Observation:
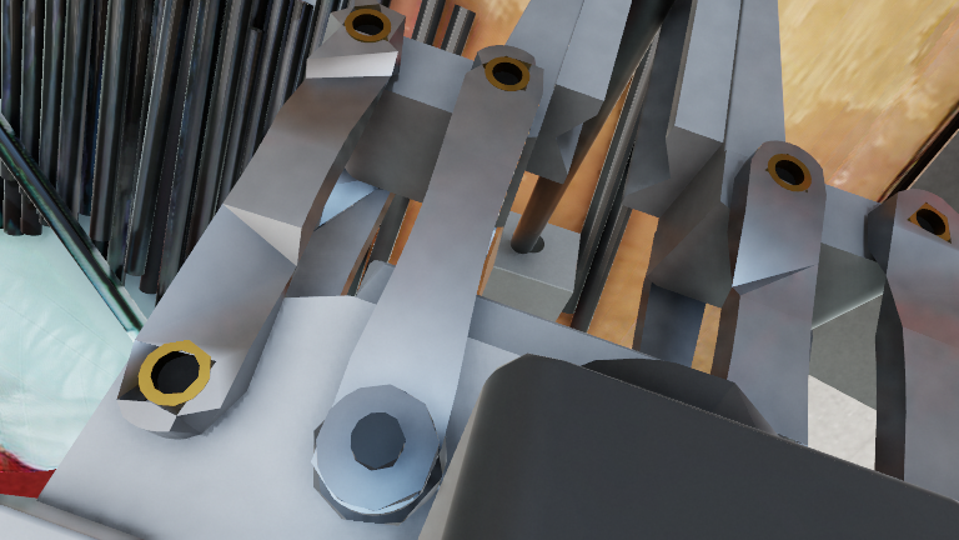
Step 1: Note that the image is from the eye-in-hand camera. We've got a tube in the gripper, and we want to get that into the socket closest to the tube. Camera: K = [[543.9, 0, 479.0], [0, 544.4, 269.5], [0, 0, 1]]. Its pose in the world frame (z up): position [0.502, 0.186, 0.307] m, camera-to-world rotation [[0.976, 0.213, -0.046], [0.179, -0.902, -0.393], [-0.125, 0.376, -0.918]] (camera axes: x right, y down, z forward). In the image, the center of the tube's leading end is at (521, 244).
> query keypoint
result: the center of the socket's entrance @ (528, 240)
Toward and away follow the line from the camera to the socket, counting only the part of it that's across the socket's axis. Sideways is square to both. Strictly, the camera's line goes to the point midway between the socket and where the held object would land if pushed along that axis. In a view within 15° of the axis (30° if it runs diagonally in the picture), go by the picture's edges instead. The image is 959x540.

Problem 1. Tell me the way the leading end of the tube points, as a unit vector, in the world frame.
[-0.08, -0.66, -0.75]

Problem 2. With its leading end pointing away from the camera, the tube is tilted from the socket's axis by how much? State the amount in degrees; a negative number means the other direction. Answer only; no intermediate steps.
+22

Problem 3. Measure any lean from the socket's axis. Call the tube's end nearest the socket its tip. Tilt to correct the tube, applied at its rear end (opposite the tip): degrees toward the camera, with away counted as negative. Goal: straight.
-22°

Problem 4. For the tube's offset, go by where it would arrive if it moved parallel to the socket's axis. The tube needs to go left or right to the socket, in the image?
Right

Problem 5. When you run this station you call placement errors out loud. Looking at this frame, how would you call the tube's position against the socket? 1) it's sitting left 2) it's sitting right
1

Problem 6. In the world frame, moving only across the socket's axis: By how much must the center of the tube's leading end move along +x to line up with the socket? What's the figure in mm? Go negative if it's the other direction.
+4

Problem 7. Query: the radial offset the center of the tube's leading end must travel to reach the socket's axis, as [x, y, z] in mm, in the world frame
[3.7, 3.2, -7.3]

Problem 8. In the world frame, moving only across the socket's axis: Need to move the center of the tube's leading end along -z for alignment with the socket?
Yes

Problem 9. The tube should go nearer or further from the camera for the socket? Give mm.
Further, 8 mm.

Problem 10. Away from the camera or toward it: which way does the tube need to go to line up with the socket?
away

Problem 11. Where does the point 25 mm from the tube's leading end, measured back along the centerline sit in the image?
(531, 225)

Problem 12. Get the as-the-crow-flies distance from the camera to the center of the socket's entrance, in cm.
27.9 cm

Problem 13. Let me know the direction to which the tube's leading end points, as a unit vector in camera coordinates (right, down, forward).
[-0.10, 0.30, 0.95]

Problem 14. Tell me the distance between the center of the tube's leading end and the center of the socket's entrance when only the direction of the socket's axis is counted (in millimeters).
4

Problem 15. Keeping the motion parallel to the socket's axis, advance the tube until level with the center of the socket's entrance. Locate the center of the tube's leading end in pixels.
(519, 249)

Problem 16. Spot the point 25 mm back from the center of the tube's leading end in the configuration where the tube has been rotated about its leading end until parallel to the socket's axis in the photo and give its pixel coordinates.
(537, 209)
